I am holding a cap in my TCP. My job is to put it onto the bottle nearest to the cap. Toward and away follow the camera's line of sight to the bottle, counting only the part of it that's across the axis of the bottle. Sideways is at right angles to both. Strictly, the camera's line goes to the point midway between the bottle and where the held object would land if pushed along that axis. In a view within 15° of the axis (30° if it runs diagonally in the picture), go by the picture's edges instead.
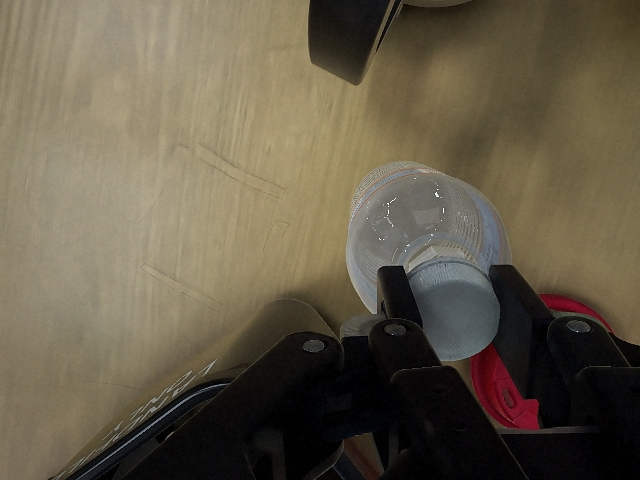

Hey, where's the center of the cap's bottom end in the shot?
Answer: (443, 299)

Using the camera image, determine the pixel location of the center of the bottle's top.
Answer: (445, 286)

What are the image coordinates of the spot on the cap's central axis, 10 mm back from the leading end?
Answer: (450, 318)

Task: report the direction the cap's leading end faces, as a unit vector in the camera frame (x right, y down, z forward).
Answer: [0.01, -0.43, 0.90]

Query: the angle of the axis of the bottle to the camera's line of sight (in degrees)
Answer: 17

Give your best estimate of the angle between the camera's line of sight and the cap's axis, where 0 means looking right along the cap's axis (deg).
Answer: 33

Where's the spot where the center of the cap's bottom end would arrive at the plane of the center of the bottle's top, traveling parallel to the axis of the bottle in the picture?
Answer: (438, 289)

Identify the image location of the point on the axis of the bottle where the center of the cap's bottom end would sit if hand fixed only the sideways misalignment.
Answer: (450, 296)

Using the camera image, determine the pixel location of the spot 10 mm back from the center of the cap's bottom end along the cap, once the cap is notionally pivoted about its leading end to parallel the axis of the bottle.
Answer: (449, 309)

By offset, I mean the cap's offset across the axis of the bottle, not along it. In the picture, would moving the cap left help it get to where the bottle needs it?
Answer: No

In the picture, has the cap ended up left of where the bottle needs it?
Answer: Yes

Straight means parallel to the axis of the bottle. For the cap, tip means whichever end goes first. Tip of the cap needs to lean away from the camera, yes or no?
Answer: Yes

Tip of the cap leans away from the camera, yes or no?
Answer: No
